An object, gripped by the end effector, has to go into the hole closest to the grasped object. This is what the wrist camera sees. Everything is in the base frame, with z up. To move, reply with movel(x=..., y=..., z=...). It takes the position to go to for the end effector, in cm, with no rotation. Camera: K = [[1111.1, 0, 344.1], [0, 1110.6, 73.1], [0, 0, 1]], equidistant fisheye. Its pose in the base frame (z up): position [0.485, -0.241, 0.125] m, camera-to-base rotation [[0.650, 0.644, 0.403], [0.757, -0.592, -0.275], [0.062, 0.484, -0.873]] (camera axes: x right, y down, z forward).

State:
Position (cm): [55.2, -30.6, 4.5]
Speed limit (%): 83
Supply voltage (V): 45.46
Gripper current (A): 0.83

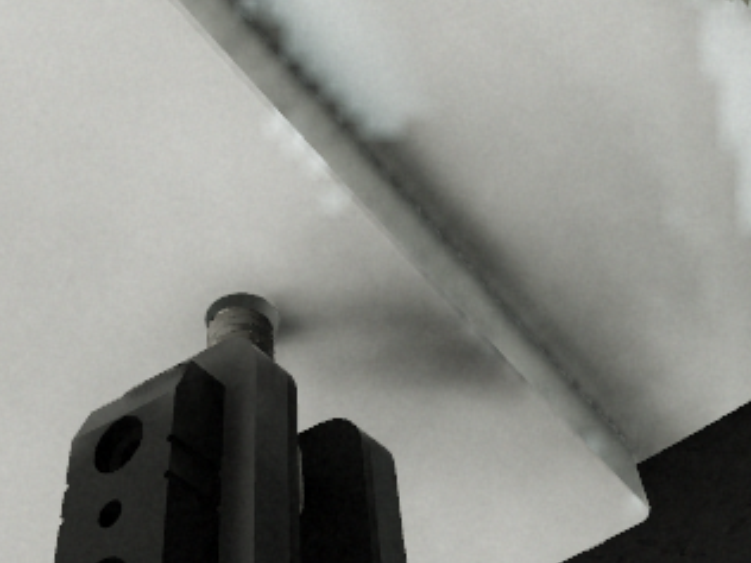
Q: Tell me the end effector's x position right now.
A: 55.2 cm
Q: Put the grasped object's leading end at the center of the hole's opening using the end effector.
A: movel(x=55.2, y=-30.6, z=4.4)
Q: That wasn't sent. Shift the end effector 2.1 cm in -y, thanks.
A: movel(x=55.2, y=-32.7, z=4.5)
